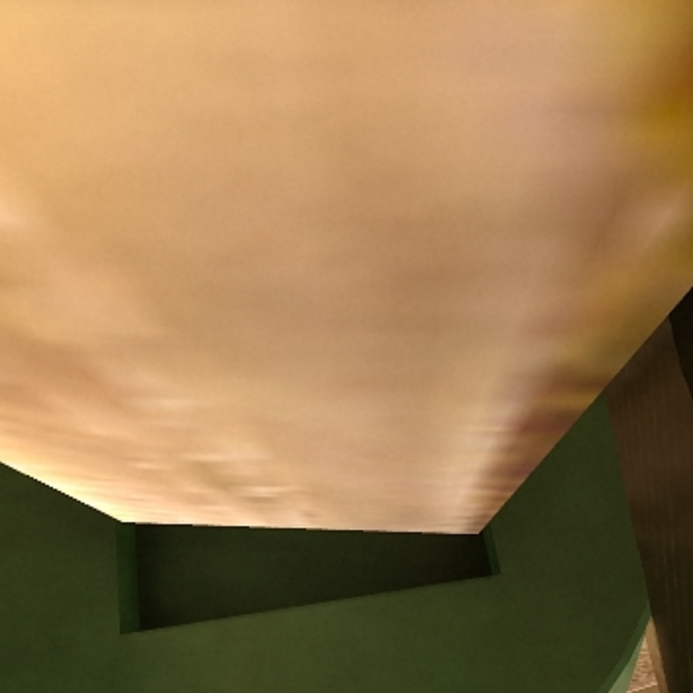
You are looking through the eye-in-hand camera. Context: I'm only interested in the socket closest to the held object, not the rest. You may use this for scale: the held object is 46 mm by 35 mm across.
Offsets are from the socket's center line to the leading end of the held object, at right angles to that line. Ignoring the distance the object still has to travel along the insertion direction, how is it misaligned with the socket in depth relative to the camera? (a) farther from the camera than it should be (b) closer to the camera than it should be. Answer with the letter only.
a
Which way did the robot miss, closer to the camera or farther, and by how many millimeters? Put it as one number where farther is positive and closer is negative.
+3.2 mm
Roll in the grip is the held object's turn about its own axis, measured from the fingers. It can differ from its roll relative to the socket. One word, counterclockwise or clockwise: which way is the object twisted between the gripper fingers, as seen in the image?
clockwise
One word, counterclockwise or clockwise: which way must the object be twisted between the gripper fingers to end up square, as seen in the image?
counterclockwise
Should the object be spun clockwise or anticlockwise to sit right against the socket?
anticlockwise
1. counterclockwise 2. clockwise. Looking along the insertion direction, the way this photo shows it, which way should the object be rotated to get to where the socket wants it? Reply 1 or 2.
1
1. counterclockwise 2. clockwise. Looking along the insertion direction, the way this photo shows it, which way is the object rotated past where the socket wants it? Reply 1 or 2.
2
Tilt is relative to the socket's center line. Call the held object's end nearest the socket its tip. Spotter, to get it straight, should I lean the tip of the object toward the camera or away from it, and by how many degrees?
Toward the camera, 21°
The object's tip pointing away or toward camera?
away
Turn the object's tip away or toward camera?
toward
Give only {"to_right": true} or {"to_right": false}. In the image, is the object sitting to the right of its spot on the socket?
{"to_right": true}
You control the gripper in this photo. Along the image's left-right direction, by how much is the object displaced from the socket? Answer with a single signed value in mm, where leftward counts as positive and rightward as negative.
-4.1 mm
